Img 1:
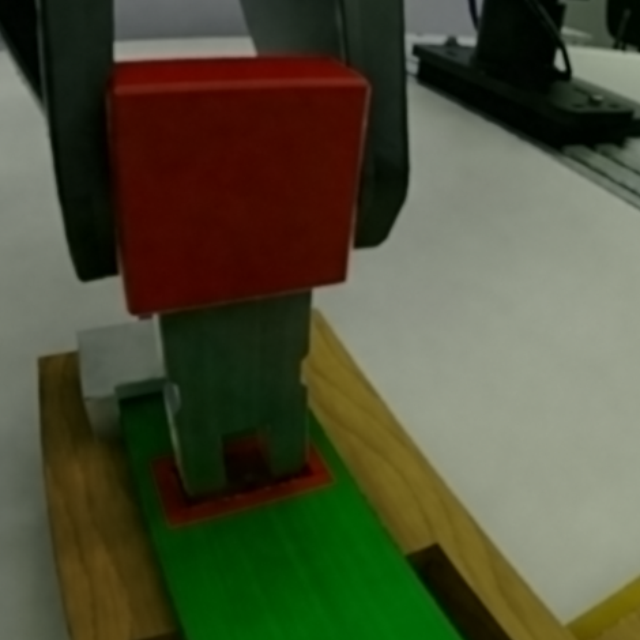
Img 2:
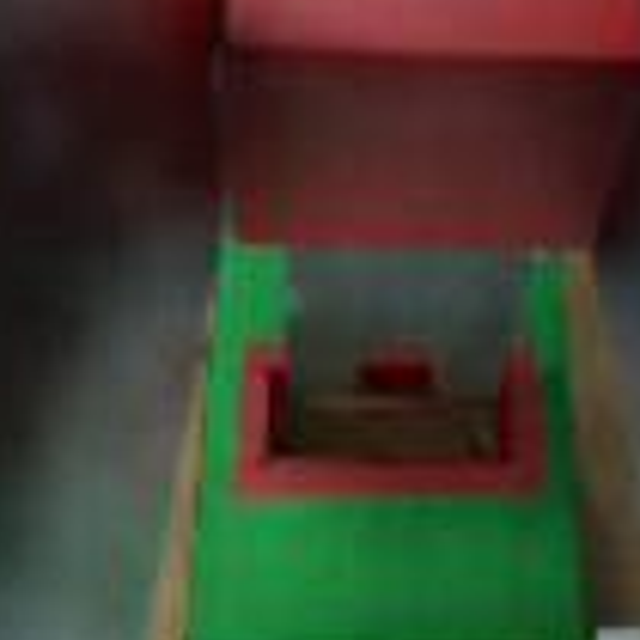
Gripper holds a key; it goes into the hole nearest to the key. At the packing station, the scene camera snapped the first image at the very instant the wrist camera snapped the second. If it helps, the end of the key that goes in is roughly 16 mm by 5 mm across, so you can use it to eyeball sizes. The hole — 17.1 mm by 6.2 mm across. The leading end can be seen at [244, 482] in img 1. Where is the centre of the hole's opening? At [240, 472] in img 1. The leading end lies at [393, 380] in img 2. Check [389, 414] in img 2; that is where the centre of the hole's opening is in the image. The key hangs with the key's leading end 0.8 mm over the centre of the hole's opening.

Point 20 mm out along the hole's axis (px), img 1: [229, 358]
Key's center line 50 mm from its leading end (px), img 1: [234, 90]
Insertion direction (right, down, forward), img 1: [-0.15, 0.88, 0.44]
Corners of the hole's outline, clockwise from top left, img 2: [275, 372], [502, 372], [506, 457], [271, 459]
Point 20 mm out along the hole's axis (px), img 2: [405, 304]
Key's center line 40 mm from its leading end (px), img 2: [425, 103]
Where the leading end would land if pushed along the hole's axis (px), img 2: [392, 384]
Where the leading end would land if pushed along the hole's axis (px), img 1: [244, 486]
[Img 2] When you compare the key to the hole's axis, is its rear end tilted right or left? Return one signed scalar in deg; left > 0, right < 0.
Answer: 1
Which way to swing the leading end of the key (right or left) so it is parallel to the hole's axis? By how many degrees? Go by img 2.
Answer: Left, 1°
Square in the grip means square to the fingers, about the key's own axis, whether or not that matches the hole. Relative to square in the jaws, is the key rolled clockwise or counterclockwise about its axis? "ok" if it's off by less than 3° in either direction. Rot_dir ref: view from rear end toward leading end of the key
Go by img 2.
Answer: ok
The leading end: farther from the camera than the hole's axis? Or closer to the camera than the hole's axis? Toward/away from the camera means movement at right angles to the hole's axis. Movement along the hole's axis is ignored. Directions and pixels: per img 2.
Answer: Farther
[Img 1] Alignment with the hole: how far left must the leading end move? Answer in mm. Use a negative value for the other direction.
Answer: 0.3
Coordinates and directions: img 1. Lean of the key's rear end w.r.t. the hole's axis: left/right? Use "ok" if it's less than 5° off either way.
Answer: ok
